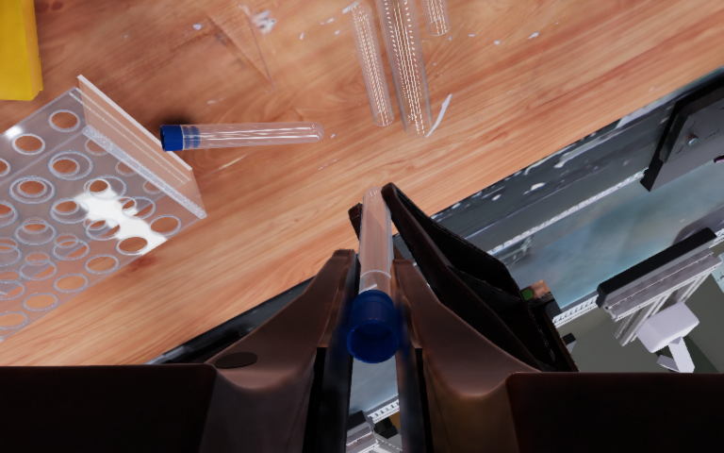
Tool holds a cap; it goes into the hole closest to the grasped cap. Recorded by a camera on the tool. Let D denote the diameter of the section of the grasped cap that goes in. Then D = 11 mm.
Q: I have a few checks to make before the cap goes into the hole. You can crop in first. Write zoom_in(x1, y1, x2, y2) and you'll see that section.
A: zoom_in(310, 240, 440, 370)
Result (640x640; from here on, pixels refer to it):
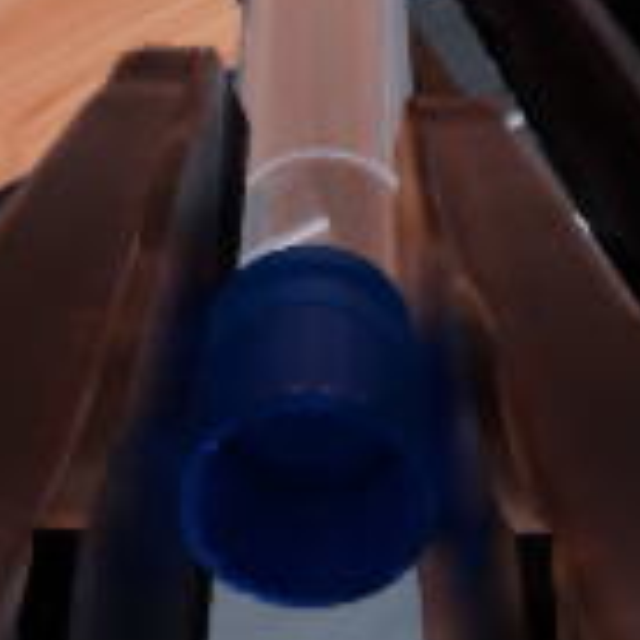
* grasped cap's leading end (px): (310, 315)
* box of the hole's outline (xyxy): [226, 155, 416, 317]
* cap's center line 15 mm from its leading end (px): (307, 484)
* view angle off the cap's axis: 33°
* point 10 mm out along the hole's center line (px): (320, 331)
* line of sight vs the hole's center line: 32°
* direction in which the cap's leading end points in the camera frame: [0.03, -0.41, 0.91]
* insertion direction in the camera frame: [0.03, -0.42, 0.91]
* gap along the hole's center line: 12.4 mm
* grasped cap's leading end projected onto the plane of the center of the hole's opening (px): (312, 199)
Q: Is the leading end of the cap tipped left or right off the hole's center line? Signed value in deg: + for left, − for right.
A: 0
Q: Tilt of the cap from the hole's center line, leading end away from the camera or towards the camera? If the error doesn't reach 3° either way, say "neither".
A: neither
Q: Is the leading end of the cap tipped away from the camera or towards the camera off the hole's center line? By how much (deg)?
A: 0°
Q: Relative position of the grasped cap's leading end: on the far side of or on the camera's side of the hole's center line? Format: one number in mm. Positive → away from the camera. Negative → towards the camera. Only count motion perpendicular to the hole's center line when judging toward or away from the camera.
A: -2.7
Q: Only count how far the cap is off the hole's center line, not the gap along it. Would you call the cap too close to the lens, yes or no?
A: Yes
